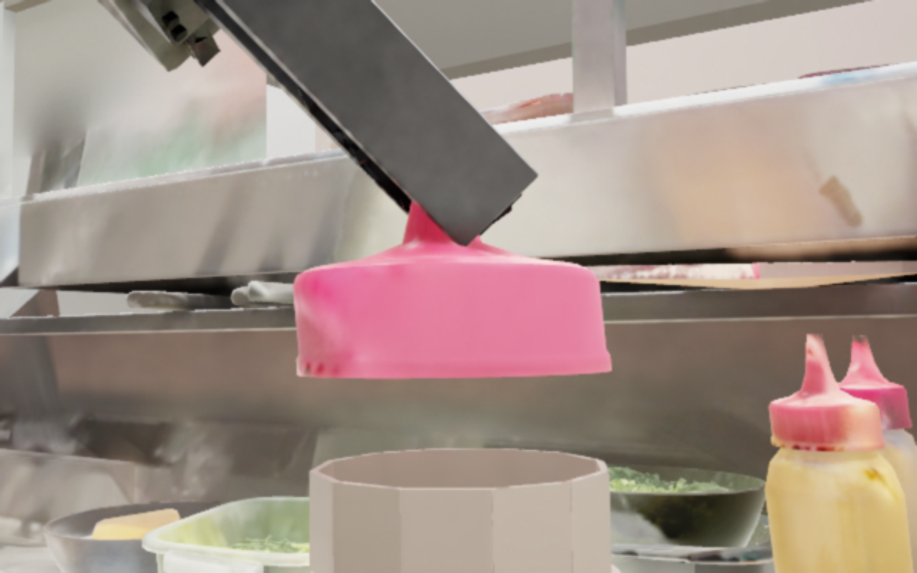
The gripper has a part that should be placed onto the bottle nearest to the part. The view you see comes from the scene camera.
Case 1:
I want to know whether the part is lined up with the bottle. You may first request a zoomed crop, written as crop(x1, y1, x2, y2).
crop(110, 3, 680, 573)
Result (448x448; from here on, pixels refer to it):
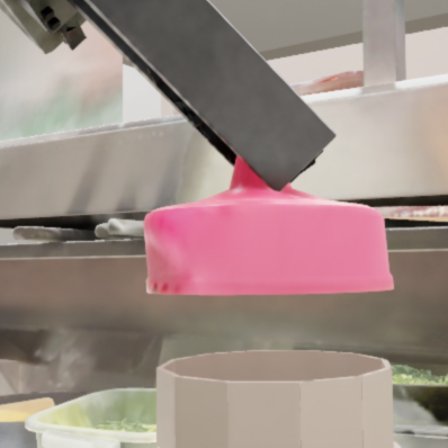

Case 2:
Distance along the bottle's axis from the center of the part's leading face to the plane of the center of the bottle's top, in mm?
16.8 mm

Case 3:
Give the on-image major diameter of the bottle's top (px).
233 px

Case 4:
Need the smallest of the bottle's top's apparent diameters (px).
33 px

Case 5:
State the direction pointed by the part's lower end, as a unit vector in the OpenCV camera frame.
[0.02, 1.00, -0.06]

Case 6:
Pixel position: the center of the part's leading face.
(270, 290)

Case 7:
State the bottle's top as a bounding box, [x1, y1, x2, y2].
[158, 349, 391, 382]

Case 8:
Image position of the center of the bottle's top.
(275, 363)

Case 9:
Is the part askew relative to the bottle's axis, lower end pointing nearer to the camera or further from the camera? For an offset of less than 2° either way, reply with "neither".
neither

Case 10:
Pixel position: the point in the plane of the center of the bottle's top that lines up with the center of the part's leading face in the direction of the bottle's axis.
(271, 358)

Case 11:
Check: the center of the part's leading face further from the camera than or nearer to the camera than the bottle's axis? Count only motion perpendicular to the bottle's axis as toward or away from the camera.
further

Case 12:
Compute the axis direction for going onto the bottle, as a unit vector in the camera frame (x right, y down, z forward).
[0.01, 1.00, -0.06]

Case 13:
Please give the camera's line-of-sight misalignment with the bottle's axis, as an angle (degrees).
82°

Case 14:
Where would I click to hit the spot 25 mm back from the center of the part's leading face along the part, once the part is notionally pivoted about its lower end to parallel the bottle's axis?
(269, 190)

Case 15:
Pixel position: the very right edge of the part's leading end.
(392, 288)

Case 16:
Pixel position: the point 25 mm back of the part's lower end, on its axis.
(268, 190)
